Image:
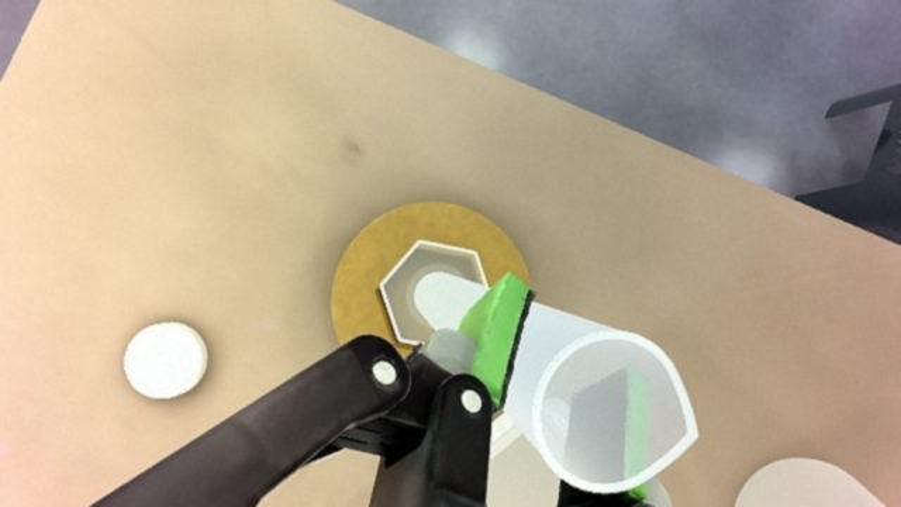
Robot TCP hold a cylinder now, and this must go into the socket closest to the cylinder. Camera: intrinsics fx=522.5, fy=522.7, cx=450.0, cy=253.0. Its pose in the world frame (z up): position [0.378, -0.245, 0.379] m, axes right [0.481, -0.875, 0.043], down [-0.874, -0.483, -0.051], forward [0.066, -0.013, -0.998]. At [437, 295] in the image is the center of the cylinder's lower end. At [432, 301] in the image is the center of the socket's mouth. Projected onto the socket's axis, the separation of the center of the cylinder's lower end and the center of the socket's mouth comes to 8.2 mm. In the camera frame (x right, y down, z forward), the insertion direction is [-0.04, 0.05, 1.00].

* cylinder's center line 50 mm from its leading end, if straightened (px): [438, 298]

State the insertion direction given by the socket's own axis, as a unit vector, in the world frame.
[0.00, 0.00, -1.00]

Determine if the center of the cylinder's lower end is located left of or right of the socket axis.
right

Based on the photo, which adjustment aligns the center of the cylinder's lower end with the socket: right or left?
left

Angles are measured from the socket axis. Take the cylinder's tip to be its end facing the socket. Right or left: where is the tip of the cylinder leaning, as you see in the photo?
left

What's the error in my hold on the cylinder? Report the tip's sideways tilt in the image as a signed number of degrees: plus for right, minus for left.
-7°
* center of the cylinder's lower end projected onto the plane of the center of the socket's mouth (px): [437, 295]

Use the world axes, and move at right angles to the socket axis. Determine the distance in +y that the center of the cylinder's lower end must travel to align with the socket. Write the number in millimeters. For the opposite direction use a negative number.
0

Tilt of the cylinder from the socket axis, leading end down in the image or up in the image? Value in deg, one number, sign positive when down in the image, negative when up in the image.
-4

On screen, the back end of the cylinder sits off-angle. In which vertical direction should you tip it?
Up

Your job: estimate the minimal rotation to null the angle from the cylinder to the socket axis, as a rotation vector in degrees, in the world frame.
[-8, 0, 0]
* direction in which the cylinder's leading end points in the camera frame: [-0.17, -0.02, 0.99]
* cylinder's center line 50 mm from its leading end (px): [449, 304]

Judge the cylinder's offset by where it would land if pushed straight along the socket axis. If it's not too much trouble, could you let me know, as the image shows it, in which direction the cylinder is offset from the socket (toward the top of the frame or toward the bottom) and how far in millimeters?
Toward the top of the frame, 5 mm
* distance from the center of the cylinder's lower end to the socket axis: 5 mm
